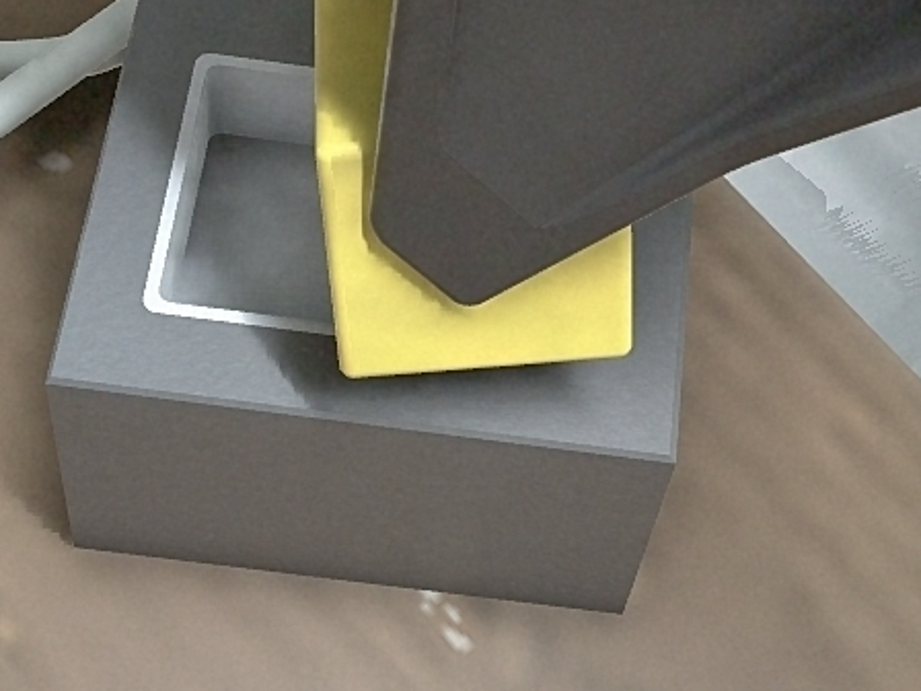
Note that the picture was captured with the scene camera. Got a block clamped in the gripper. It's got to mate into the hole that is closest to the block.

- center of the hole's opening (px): (324, 196)

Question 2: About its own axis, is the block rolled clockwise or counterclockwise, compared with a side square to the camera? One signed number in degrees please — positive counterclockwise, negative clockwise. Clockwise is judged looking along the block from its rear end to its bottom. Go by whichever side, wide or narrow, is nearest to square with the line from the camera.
1.2

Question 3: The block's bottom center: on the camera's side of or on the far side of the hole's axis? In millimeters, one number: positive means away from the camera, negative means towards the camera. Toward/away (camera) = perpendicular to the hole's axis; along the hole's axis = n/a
-11.7

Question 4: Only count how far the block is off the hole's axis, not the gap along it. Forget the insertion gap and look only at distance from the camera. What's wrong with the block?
Too close to the camera.

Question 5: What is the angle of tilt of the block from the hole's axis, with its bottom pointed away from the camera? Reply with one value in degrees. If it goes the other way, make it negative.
-19.0

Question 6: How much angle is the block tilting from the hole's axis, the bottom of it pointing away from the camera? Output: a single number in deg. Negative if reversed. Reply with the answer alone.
-19.0
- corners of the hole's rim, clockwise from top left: (207, 63), (480, 100), (449, 338), (156, 300)

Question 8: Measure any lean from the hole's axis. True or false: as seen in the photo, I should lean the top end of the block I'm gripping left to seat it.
False

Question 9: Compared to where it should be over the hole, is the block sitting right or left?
right

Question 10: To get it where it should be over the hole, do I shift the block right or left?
left

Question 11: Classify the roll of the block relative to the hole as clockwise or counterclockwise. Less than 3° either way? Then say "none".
counterclockwise

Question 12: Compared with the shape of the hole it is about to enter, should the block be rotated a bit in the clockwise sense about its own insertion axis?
Yes
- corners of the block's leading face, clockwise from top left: (337, 201), (603, 181), (633, 361), (340, 384)
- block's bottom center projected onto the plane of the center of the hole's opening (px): (472, 318)
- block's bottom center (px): (479, 277)
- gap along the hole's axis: 7.6 mm
